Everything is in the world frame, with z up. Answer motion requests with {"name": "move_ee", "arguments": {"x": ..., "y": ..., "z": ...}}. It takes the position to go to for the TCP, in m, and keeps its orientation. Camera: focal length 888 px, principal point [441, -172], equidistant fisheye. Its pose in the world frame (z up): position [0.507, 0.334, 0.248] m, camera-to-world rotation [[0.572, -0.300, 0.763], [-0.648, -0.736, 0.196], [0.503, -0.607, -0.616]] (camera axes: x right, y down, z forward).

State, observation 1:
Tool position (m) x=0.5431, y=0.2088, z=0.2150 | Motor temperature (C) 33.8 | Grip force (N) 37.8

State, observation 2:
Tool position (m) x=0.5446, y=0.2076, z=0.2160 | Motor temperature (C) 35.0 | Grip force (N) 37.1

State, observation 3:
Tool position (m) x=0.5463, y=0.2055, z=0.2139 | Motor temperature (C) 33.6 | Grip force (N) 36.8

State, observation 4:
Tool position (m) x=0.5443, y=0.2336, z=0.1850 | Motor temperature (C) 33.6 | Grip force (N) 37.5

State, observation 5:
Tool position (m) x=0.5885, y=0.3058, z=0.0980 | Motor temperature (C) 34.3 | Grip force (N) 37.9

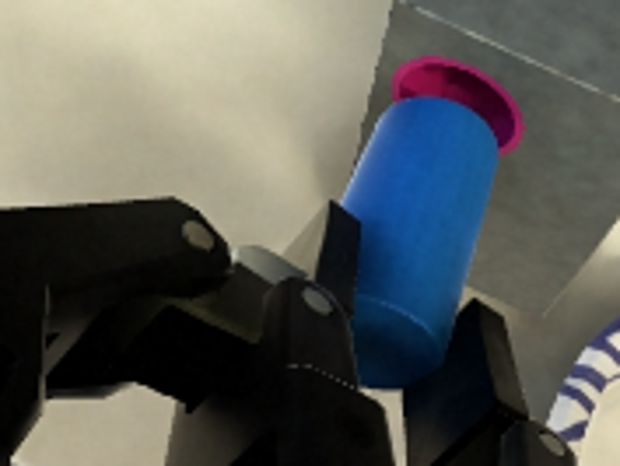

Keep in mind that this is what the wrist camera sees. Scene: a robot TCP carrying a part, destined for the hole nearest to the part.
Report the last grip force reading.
37.9 N

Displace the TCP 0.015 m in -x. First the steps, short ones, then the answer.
Now at x=0.5885, y=0.3058, z=0.0980
Move by x=-0.0150, y=0.0000, z=0.0000
x: 0.5885 - 0.0150 = 0.5735
y: 0.3058 + 0.0000 = 0.3058
z: 0.0980 + 0.0000 = 0.0980
Answer: {"name": "move_ee", "arguments": {"x": 0.5735, "y": 0.3058, "z": 0.0980}}
